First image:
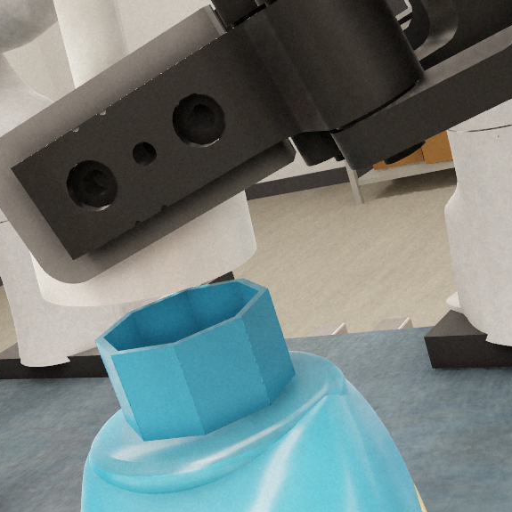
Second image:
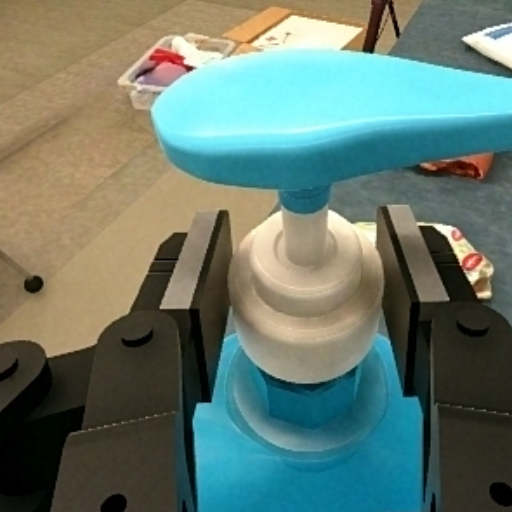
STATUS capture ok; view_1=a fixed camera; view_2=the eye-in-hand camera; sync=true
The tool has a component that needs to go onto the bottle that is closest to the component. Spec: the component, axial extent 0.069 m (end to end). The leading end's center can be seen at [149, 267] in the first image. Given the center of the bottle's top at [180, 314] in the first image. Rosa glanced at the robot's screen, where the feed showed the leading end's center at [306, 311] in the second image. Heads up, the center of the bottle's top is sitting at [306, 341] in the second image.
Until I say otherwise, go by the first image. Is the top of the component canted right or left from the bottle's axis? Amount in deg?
Right, 6°
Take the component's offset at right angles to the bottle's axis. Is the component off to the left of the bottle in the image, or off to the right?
It's off to the left.
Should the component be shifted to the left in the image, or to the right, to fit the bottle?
It should be shifted to the right.
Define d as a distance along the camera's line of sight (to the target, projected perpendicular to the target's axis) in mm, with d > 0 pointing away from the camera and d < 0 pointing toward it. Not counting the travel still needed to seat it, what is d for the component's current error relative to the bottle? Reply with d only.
1
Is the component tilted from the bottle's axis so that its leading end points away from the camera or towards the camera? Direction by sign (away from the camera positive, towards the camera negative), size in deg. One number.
2
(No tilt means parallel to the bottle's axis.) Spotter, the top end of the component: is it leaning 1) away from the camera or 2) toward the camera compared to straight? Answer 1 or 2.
2
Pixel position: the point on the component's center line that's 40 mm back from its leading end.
[88, 12]
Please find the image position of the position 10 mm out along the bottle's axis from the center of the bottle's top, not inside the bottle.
[160, 258]
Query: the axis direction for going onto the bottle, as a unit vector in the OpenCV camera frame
[0.30, 0.90, 0.33]
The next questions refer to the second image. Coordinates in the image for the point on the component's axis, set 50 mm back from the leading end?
[303, 168]
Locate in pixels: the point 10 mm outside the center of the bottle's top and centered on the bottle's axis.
[305, 317]
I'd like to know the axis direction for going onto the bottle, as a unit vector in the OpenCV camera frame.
[0.01, 0.79, 0.62]
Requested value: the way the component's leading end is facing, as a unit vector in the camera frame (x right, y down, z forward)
[0.01, 0.71, 0.71]
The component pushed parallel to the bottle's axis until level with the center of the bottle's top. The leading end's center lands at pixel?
[307, 333]
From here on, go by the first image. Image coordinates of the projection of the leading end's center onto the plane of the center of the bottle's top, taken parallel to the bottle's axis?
[168, 317]
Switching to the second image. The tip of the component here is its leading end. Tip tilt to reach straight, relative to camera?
7° toward the camera.
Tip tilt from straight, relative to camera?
7° away from the camera.
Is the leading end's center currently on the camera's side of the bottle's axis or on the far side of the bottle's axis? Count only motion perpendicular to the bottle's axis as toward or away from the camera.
Far side
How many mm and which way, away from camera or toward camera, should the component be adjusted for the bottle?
2 mm toward the camera.
